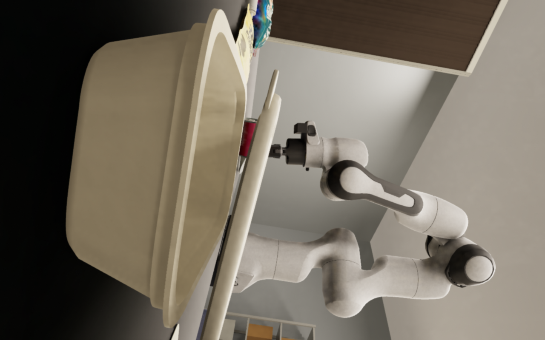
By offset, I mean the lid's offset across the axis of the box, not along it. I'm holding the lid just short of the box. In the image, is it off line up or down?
down
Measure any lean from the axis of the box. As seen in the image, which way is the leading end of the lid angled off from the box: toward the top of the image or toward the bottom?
top
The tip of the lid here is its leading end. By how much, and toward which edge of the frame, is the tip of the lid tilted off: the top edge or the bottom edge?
5° toward the top edge
